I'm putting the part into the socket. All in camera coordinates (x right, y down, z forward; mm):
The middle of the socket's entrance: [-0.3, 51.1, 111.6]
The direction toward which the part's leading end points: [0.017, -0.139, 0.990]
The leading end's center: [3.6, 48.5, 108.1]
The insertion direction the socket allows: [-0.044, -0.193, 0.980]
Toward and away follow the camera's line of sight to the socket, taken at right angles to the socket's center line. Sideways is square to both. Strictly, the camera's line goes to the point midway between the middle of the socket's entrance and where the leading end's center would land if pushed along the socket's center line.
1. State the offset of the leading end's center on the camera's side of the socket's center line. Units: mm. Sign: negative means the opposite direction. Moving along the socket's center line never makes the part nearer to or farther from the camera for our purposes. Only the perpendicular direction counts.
3
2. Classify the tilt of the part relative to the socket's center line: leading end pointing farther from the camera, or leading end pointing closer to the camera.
farther
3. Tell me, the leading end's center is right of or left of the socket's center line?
right
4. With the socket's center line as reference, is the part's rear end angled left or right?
left
